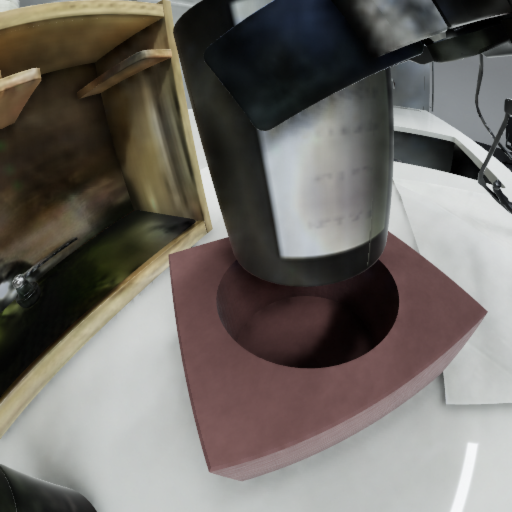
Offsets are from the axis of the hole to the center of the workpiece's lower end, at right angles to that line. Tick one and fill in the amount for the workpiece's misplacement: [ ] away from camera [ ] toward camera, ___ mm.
Away from camera, 22.7 mm

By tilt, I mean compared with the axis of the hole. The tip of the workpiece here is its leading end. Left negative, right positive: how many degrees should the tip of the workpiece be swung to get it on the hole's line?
-4.1°
